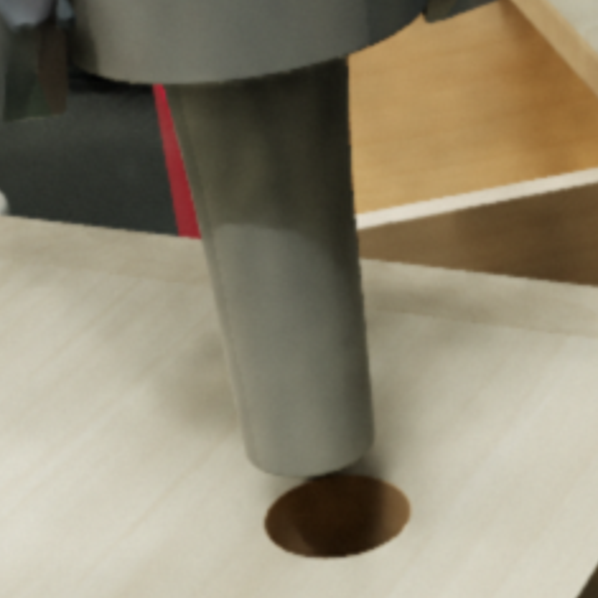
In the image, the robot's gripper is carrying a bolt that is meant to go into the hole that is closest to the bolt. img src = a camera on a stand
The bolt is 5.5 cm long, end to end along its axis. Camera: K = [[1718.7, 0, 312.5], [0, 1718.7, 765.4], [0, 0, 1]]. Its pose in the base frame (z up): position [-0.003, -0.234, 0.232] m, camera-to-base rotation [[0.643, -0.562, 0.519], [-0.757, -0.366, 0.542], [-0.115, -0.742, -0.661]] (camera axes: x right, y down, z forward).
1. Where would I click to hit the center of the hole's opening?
(337, 515)
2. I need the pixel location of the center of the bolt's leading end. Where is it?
(310, 444)
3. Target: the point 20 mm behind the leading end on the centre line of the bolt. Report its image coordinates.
(284, 272)
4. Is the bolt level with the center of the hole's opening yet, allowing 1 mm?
no
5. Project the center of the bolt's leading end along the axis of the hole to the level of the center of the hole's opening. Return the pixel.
(316, 488)
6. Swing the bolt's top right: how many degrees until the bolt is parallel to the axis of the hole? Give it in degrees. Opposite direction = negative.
1
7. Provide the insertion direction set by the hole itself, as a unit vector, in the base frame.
[0.00, 0.00, -1.00]
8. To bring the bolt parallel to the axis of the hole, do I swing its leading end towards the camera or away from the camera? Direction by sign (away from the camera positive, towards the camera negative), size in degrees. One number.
1
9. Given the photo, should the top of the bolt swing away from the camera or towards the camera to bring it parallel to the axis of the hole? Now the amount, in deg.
1° towards
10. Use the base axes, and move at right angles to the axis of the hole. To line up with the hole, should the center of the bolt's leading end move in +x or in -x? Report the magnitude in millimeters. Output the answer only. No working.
2.9 mm -x
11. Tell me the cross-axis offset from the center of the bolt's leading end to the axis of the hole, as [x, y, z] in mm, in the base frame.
[-2.9, -5.4, 0.0]
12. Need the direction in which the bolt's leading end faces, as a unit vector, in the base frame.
[-0.01, -0.03, -1.00]
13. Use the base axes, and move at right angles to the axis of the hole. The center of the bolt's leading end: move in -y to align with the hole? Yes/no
yes
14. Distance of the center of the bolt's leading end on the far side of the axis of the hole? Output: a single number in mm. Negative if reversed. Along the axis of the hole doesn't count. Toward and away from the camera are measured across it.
5.9
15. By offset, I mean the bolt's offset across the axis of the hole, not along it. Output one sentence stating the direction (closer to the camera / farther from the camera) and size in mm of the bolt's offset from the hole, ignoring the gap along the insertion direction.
The bolt is 5.9 mm farther from the camera.
